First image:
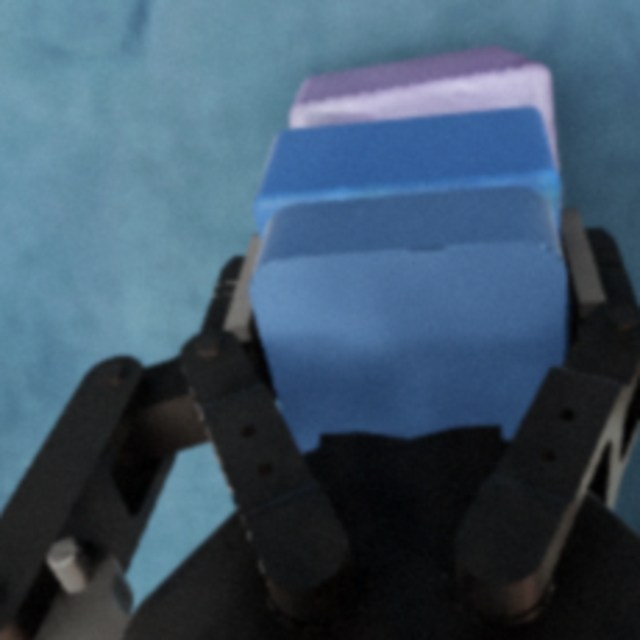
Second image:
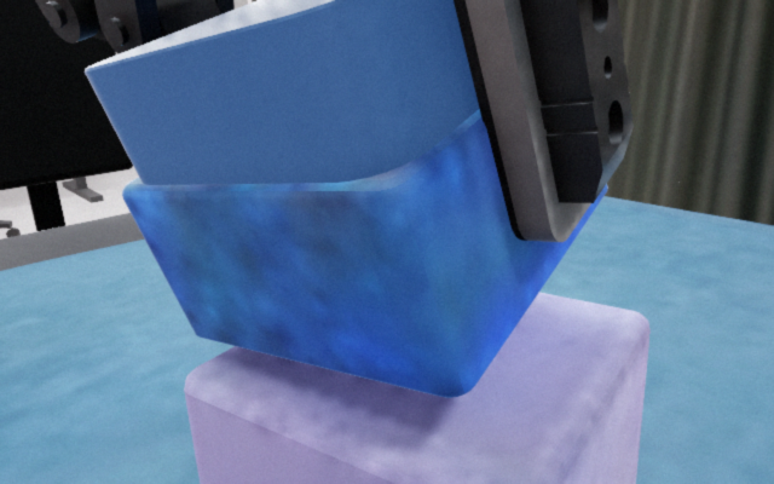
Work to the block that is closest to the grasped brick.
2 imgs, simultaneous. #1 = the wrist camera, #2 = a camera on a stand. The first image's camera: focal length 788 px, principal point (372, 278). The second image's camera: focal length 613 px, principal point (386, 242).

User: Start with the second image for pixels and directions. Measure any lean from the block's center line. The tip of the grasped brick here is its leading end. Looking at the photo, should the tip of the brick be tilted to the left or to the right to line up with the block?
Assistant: To the left.
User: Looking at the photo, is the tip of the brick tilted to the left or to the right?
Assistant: To the right.
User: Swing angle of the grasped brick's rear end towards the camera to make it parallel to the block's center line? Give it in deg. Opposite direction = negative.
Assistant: -9
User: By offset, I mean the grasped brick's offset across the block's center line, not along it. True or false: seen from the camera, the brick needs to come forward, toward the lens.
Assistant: True
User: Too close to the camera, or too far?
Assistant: Too far.
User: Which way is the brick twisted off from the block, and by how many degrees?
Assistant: Clockwise, 2°
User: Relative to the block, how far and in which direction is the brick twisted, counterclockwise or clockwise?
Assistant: It's twisted 2° clockwise.
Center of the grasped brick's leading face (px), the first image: (417, 230)
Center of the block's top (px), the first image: (436, 214)
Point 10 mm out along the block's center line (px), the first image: (440, 224)
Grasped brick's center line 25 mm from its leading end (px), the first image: (416, 289)
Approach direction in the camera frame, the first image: [-0.03, -0.35, 0.94]
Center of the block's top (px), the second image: (429, 338)
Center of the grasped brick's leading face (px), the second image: (402, 260)
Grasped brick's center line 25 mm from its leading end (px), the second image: (364, 144)
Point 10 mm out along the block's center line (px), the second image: (428, 292)
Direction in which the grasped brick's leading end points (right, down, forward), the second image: [0.29, 0.85, 0.44]
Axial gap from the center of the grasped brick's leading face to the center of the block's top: 15.3 mm
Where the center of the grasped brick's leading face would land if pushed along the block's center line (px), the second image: (405, 329)
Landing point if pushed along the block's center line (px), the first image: (413, 214)
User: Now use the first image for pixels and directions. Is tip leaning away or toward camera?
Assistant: toward
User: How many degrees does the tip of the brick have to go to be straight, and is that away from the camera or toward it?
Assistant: 14°, away from the camera
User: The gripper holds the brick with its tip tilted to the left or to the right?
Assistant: The tip is tilted to the right.
